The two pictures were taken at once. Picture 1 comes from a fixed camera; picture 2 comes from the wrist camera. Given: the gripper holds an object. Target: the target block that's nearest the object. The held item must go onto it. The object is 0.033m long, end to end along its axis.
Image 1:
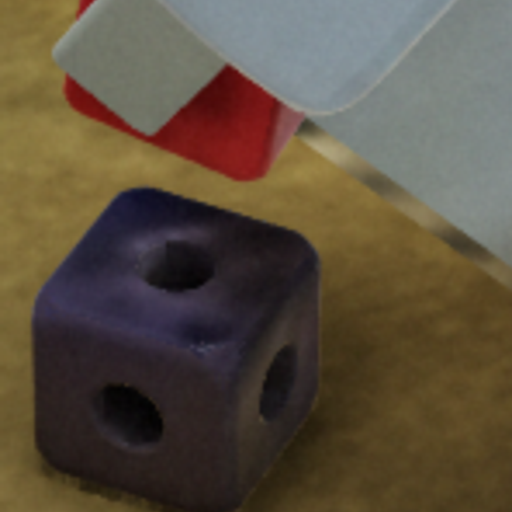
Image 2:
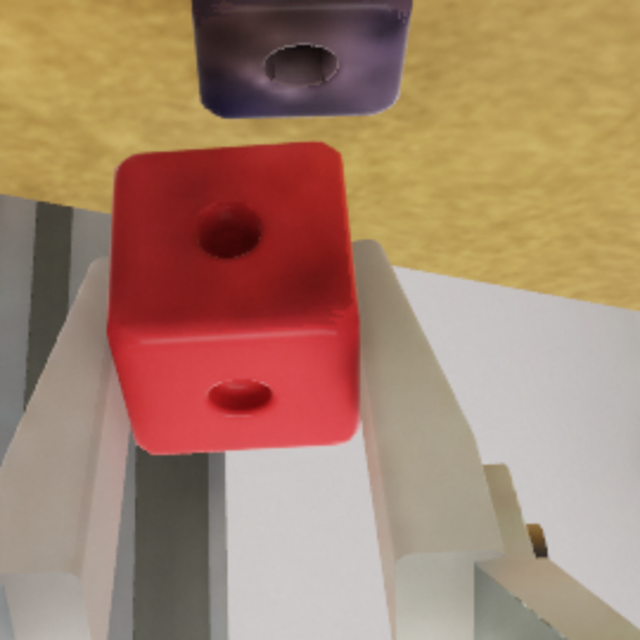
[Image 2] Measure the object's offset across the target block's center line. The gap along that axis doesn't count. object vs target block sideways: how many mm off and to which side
11.4 mm, left
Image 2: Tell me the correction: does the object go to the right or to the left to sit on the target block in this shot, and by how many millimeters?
To the right, 11.4 millimeters
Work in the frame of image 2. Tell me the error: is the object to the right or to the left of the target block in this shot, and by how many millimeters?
To the left, 11.4 millimeters
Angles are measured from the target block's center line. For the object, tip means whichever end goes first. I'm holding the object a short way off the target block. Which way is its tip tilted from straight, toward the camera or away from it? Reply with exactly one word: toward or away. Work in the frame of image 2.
away
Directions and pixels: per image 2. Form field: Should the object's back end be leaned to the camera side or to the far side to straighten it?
The back end should be leaned 10° to the far side.
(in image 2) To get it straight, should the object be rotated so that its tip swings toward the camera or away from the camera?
Toward the camera
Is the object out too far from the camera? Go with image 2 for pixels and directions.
Yes
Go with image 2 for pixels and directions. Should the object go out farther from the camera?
No
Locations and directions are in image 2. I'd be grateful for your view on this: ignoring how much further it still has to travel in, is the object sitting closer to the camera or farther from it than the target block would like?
farther
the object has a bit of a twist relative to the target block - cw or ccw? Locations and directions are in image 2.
ccw
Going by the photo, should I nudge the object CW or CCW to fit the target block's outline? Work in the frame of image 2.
Nudge it 2° CW.
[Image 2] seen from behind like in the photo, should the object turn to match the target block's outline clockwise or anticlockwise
clockwise
